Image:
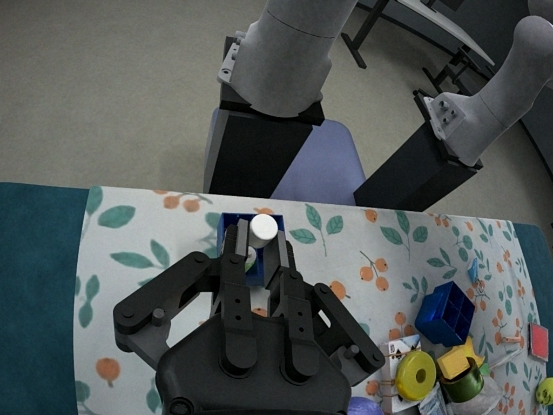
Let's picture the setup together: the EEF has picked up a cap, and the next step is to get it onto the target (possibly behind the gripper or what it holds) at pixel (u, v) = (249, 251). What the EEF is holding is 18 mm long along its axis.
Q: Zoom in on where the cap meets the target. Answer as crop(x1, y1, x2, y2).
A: crop(210, 210, 310, 310)
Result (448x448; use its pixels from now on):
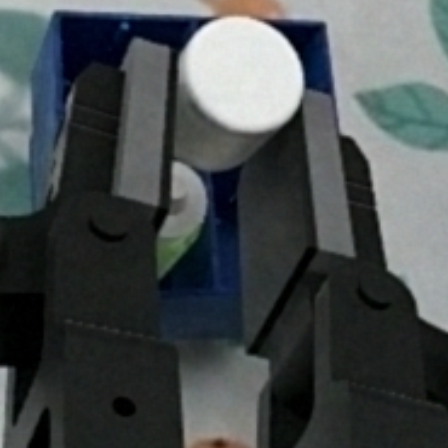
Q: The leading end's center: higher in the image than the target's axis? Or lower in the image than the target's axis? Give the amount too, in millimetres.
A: Lower, 1 mm
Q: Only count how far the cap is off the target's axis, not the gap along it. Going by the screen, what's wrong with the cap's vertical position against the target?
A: It's low
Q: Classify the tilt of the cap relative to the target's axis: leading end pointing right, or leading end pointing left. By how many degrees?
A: Left, 2°
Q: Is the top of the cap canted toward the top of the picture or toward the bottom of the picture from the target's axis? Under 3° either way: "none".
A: none
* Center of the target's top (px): (175, 186)
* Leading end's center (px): (207, 116)
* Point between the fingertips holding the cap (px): (209, 141)
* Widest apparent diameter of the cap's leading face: 116 px
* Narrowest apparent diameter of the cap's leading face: 103 px
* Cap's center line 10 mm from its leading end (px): (227, 93)
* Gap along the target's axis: 36 mm
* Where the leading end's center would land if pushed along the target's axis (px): (154, 191)
